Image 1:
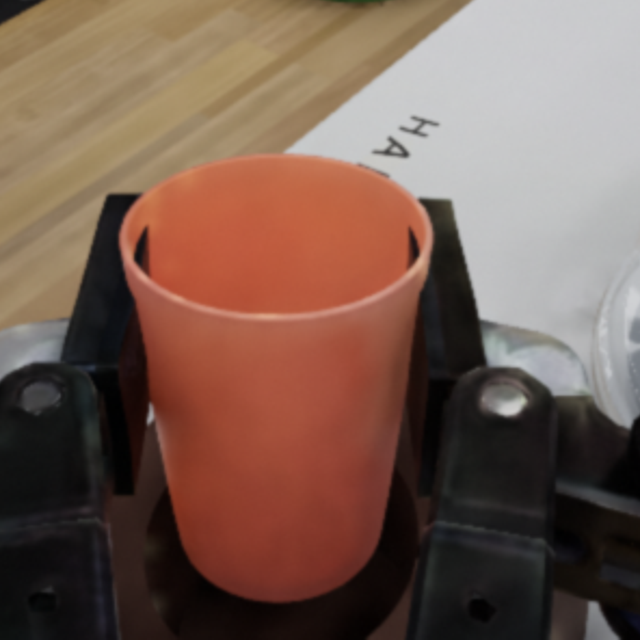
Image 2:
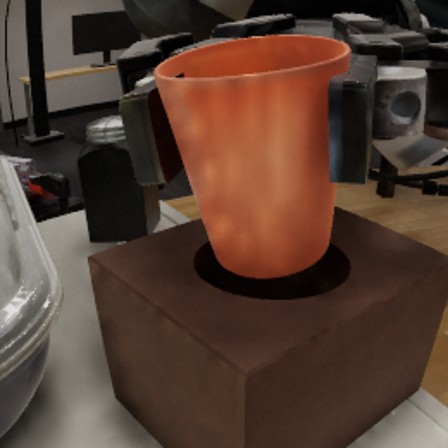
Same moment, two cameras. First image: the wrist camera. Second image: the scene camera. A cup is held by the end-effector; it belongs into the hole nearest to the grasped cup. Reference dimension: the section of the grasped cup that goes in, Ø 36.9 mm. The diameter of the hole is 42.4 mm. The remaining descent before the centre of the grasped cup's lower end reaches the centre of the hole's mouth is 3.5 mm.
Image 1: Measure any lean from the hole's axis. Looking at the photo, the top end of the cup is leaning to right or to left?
right
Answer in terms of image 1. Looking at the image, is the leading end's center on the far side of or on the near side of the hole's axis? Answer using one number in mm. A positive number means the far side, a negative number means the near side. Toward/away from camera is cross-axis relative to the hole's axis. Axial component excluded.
-0.8
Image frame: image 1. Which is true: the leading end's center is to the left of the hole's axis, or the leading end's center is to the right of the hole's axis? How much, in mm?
0.4 mm right
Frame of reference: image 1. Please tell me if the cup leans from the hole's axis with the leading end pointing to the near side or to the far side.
Near side
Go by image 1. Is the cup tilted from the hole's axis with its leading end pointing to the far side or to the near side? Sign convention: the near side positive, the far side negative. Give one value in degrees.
11
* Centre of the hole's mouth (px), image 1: [280, 534]
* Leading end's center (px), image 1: [281, 525]
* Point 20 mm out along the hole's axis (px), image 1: [265, 454]
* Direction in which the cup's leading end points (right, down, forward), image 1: [0.01, 0.90, 0.43]
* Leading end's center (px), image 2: [272, 245]
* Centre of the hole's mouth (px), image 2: [272, 259]
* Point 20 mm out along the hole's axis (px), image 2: [276, 188]
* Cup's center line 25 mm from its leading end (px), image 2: [263, 161]
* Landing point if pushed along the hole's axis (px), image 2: [271, 257]
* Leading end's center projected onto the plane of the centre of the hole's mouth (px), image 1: [283, 539]
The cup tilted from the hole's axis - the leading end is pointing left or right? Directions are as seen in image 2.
Right
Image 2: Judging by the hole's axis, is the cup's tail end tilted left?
Yes
